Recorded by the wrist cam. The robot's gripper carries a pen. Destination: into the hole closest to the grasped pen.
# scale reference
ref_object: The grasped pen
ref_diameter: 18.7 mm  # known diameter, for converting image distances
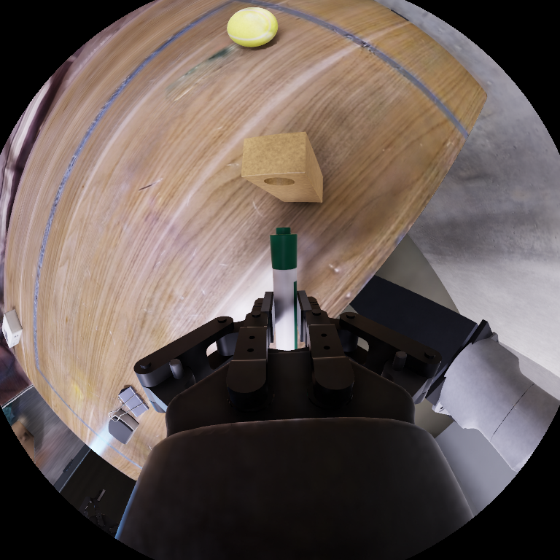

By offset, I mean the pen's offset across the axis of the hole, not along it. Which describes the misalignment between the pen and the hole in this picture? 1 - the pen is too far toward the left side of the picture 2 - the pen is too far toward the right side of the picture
2
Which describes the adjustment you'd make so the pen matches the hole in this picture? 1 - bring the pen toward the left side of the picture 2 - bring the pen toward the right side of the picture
1
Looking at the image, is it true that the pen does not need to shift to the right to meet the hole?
Yes
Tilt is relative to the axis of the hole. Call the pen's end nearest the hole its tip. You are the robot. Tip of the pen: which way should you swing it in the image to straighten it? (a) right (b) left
a
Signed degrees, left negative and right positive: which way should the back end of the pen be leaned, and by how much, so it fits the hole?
-4°
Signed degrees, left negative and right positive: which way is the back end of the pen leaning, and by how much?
+4°
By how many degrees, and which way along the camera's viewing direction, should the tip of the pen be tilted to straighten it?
3° away from the camera
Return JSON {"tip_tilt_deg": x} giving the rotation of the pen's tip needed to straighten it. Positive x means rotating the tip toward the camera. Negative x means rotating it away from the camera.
{"tip_tilt_deg": -3}
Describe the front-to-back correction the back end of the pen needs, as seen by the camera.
Leaning toward the camera
